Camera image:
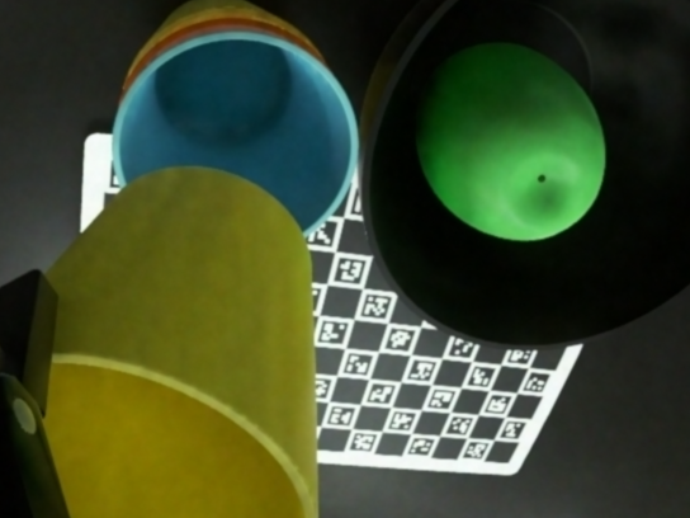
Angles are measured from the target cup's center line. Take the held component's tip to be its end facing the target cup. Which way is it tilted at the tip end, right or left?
right
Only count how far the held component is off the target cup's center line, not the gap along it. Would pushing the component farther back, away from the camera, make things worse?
Yes
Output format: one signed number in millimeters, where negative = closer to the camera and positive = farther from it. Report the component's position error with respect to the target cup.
9.5
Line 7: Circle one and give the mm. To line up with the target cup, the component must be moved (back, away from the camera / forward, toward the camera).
Forward, toward the camera, 9.5 mm
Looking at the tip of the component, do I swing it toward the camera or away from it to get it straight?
Away
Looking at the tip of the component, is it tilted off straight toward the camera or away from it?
Toward
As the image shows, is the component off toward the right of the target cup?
No
